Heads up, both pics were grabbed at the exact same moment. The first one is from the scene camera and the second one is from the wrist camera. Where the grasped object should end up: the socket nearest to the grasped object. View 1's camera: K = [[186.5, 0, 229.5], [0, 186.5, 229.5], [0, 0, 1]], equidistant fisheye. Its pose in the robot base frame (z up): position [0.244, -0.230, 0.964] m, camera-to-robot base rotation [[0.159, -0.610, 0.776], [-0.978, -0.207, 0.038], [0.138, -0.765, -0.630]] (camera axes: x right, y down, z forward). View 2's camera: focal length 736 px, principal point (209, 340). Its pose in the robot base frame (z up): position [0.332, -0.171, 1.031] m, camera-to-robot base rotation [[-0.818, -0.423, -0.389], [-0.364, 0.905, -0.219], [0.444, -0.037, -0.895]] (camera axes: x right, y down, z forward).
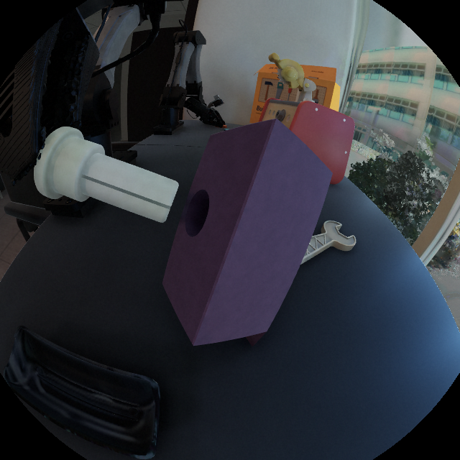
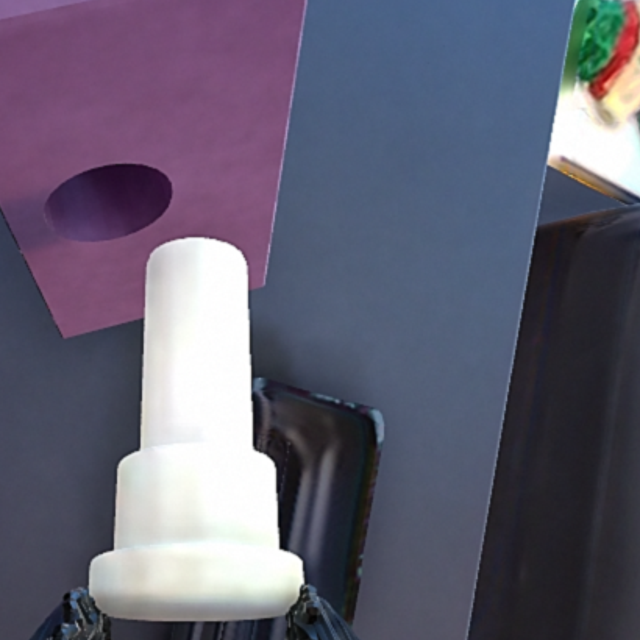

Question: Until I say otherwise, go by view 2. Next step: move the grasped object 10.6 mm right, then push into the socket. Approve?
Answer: Not yet. That move goes the wrong way. Tilt the grasped object's back end 15.3 degrees right and 4.2 degrees away from the camera, pivoting on its leading end. Shift the grasped object 10.6 mm left. Then slide it straight in.
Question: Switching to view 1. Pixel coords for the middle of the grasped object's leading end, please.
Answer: (171, 203)
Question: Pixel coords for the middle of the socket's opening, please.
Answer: (196, 212)
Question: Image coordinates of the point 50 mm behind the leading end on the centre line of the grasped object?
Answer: (55, 160)
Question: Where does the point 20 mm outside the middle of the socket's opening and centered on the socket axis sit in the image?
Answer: (151, 200)
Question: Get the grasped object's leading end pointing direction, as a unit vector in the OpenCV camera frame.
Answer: [0.88, 0.32, 0.36]
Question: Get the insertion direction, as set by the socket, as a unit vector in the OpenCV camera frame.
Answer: [0.78, 0.20, 0.59]
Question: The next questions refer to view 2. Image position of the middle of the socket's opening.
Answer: (109, 205)
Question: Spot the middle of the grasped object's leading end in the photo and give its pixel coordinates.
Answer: (196, 261)
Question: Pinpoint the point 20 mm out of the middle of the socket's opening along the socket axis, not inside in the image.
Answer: (139, 314)
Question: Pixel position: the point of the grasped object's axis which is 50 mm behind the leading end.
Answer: (196, 608)
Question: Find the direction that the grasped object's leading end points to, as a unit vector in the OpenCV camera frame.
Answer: [-0.01, -0.90, 0.43]
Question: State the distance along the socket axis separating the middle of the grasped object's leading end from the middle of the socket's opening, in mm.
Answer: 14.9 mm
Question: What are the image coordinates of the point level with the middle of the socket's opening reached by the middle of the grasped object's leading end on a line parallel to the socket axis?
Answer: (171, 182)
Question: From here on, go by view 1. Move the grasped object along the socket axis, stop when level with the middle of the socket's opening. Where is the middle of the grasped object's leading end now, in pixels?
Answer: (207, 213)
